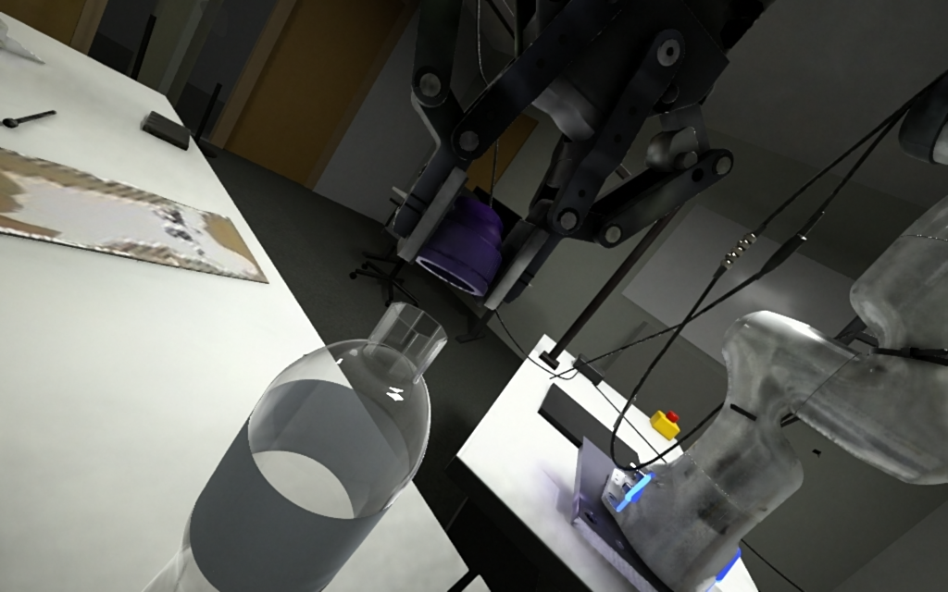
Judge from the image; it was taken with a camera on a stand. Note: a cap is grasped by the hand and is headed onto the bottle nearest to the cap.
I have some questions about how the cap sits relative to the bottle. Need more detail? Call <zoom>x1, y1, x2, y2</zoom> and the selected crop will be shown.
<zoom>320, 210, 520, 410</zoom>
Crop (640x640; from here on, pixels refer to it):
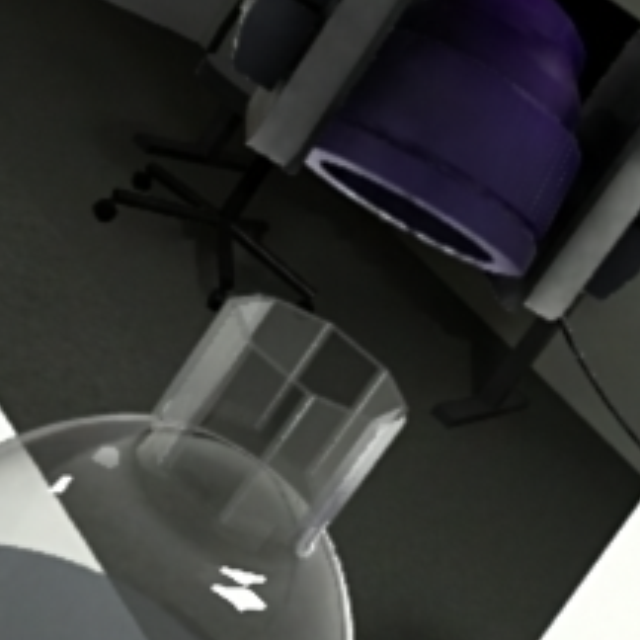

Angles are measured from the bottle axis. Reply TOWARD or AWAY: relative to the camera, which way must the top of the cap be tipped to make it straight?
TOWARD

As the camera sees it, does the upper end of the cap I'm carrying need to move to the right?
Yes
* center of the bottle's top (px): (320, 355)
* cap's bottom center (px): (406, 214)
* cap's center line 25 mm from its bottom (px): (505, 39)
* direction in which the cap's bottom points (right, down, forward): [-0.48, 0.87, -0.11]
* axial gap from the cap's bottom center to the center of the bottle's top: 0.0215 m
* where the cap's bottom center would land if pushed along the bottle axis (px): (308, 351)
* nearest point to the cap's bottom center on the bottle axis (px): (417, 219)
